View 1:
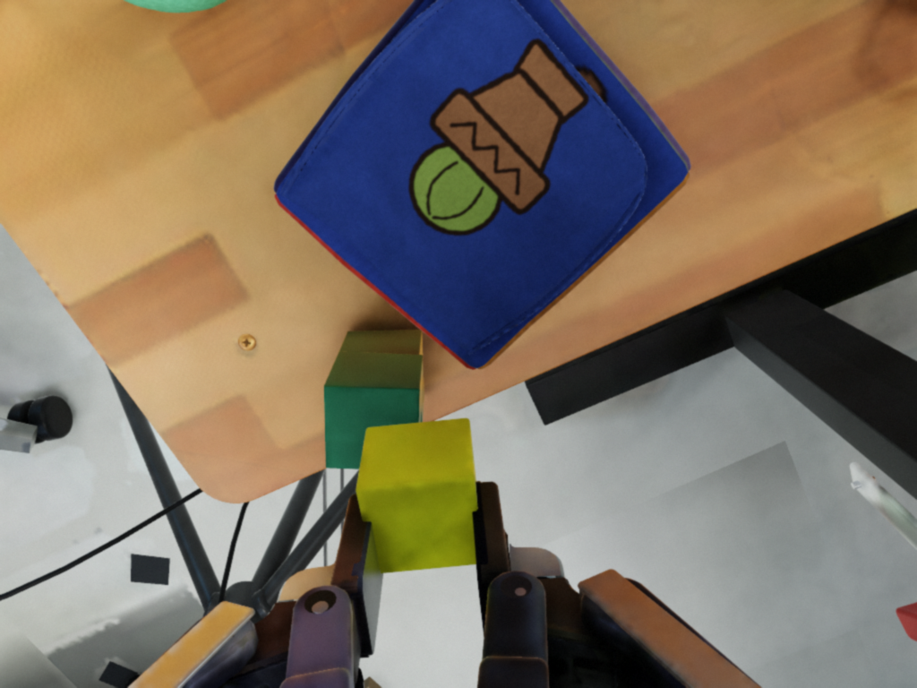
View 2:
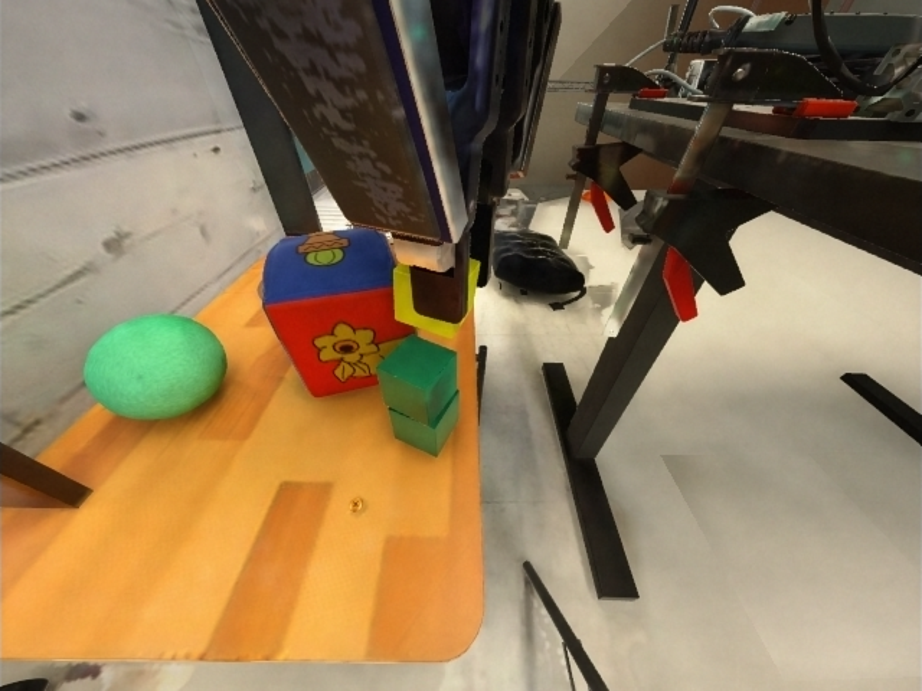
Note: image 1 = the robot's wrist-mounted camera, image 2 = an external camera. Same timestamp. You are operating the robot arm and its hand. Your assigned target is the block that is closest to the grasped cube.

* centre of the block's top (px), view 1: [371, 430]
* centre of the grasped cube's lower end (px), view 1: [423, 462]
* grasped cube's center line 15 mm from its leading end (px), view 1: [423, 497]
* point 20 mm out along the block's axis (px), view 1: [363, 464]
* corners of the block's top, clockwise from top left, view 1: [323, 385], [420, 389], [417, 472], [324, 469]
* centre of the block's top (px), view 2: [417, 358]
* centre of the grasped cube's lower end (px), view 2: [435, 313]
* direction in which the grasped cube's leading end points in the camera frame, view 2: [-0.13, 0.72, 0.68]
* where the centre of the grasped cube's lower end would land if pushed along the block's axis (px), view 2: [436, 339]
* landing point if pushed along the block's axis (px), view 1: [425, 433]
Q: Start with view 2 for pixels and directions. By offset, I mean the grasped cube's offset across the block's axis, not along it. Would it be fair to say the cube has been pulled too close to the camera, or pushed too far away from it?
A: pushed
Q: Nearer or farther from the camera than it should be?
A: farther
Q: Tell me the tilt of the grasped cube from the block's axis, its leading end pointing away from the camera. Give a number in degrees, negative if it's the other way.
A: 2.6
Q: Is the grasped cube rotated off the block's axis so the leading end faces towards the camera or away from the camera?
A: away
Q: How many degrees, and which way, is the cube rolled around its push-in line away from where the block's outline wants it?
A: 8.3° counterclockwise.
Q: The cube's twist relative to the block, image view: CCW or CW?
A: CCW
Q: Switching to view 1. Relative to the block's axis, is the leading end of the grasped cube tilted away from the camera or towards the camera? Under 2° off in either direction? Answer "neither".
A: towards
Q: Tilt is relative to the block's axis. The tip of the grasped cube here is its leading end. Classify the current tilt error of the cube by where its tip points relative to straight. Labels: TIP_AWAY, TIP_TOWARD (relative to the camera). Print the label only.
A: TIP_TOWARD
